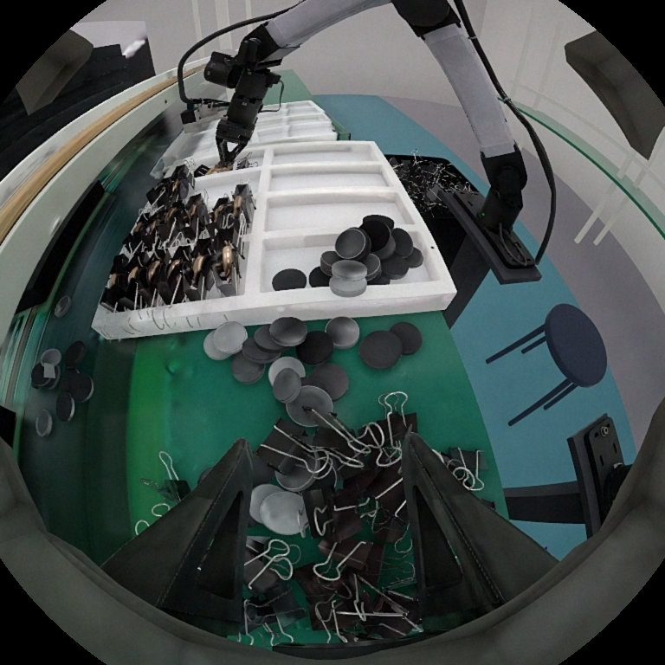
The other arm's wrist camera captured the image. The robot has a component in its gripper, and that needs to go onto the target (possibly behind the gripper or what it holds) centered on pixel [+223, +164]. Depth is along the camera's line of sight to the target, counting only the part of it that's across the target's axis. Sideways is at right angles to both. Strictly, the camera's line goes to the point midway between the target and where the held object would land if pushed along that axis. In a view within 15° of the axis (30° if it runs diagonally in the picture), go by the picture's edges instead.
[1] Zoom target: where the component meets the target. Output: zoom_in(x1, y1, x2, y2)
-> zoom_in(180, 110, 280, 210)
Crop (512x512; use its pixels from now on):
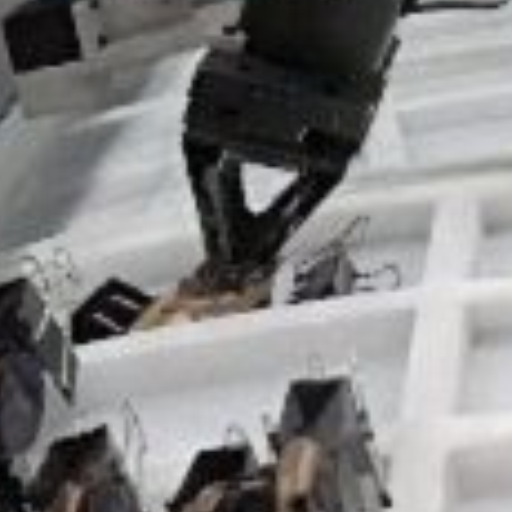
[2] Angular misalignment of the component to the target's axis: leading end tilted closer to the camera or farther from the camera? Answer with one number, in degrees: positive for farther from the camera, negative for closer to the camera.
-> 0
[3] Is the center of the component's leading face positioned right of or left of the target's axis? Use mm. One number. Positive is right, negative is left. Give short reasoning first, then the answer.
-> Leading end at (239, 276), target at (222, 278)
Gap along the axis ≈ 2.0 mm
Pushed straight on, it lands at (240, 280)
Its miss has a component of 17.0 px right
Scale that way ≈ 2.48 px/mm
Offset = 17.0 / 2.48 = 6.9 mm
Final answer: 6.9
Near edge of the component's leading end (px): (243, 290)
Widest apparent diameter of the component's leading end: 84 px
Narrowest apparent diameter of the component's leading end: 29 px
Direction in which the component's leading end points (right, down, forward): [-0.02, 0.50, 0.87]
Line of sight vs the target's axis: 67 degrees
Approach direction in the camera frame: [-0.02, 0.50, 0.87]
